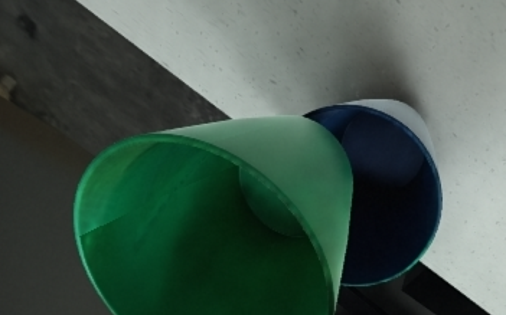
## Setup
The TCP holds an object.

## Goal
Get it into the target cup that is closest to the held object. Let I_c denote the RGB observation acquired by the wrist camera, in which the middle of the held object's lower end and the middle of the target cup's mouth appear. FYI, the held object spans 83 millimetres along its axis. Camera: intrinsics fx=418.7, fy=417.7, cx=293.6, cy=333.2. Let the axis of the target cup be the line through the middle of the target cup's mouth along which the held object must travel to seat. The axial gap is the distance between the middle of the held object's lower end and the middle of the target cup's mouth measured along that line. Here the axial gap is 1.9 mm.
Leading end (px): (293, 181)
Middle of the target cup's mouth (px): (344, 207)
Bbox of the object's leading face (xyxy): [237, 114, 353, 237]
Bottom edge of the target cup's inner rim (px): (338, 282)
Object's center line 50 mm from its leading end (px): (245, 233)
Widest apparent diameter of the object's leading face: 127 px
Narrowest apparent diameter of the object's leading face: 112 px
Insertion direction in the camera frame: [0.35, -0.61, 0.71]
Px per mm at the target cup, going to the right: 2.3
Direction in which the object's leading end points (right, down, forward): [0.32, -0.61, 0.72]
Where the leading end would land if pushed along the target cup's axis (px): (295, 179)
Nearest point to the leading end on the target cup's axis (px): (343, 209)
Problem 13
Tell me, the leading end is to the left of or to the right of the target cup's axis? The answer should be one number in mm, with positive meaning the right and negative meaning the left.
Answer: -22
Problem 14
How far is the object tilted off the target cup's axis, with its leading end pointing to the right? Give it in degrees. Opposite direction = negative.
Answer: -2
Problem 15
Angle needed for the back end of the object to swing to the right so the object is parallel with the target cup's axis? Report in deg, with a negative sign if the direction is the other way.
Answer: -2
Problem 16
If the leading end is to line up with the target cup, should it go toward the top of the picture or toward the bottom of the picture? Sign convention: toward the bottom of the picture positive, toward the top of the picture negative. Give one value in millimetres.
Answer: 9
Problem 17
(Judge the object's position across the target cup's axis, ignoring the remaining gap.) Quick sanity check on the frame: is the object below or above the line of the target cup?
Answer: Above
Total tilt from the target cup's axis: 2°
